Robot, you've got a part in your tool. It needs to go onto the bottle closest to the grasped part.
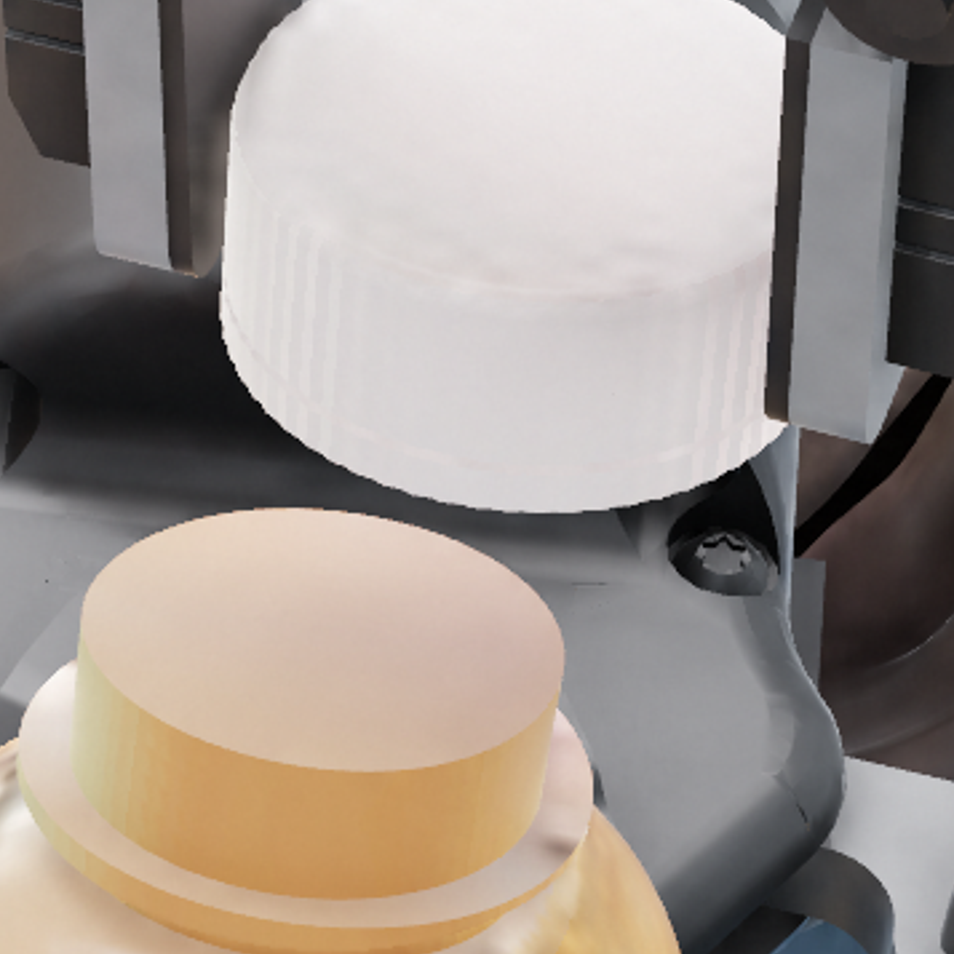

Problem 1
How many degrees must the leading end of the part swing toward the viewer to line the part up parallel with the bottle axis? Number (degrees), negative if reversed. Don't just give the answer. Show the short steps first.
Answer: If it were straight, the part would be seen about 60° from end-on
It's seen about 52° from end-on
Its upper end leans 60 - 52 = 8° toward the viewer, so its leading end points away from the viewer
Answer: 8
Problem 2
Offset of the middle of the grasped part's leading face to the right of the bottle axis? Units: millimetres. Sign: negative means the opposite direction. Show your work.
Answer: Leading end at [520, 326], bottle at [325, 635]
Gap along the axis ≈ 25.1 mm
Pushed straight on, it lands at [477, 653]
Its miss has a component of 153.0 px to the right
Scale that way ≈ 15.2 px/mm
Offset = 153.0 / 15.2 = 10.1 mm
Answer: 10.1
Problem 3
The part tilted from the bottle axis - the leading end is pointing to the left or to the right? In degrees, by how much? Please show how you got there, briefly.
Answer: Leading end at [520, 326]
10 mm back along its center line: [530, 202]
If it were straight, that would be at [538, 191]
The difference has a component of 6.1 px to the left
At about 15.71 px/mm, that's 6.1 / 15.71 = 0.4 mm
Its upper end leans asin(0.4 / 10) = 2° that way, so its leading end points to the right
Answer: 2° right
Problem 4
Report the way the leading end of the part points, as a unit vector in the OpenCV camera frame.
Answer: [-0.02, 0.78, 0.62]
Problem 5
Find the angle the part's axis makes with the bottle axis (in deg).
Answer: 8
